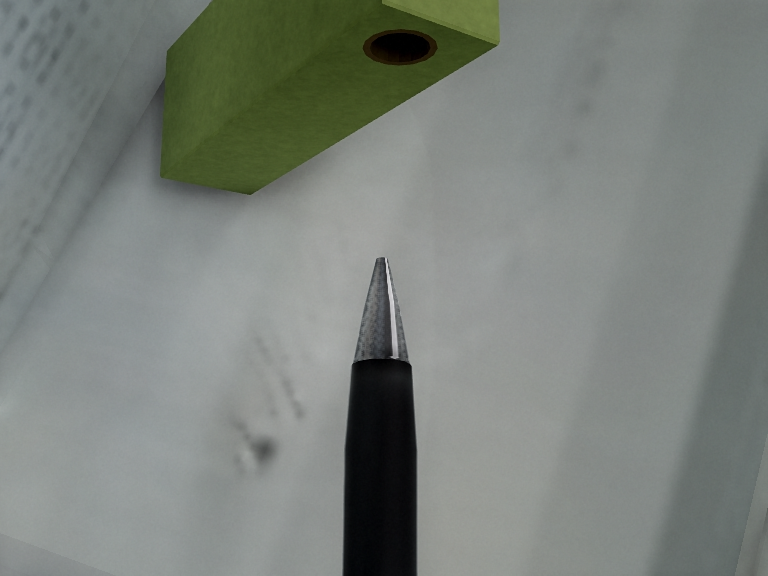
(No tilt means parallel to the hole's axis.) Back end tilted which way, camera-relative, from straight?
Toward the camera.
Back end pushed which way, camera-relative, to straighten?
Away from the camera.
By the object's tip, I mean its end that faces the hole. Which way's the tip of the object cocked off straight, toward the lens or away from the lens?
Away
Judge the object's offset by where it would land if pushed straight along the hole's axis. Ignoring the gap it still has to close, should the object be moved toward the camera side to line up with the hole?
No
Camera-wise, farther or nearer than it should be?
Nearer
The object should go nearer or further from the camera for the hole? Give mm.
Further, 3 mm.
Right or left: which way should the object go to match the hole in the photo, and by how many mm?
Right, 3 mm
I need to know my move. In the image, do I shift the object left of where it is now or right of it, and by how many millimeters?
Right of it, 3 mm
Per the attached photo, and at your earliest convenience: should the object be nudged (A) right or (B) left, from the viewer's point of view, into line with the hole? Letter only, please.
A
